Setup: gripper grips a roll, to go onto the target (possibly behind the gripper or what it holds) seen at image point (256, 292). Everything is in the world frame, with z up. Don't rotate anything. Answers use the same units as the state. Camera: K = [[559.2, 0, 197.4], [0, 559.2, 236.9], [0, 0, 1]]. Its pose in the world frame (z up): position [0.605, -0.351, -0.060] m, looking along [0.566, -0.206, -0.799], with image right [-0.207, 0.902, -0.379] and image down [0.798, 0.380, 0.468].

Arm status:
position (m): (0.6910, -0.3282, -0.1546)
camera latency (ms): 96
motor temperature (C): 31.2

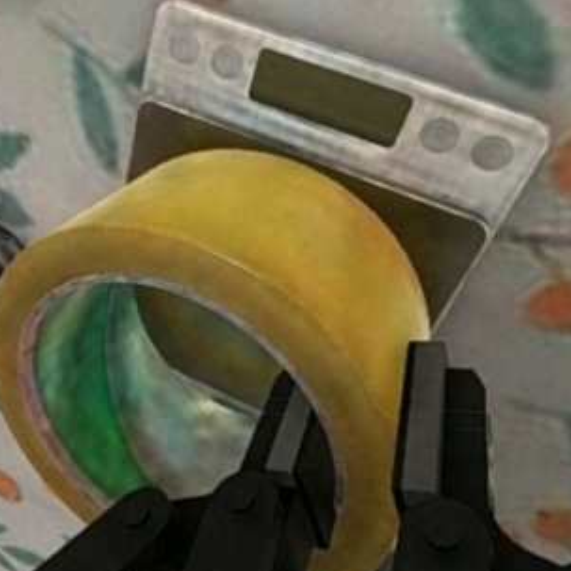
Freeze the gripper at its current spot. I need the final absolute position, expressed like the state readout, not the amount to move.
(0.6910, -0.3282, -0.1546)
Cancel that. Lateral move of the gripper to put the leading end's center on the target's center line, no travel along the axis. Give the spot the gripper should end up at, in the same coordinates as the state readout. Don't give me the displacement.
(0.6905, -0.3283, -0.1546)
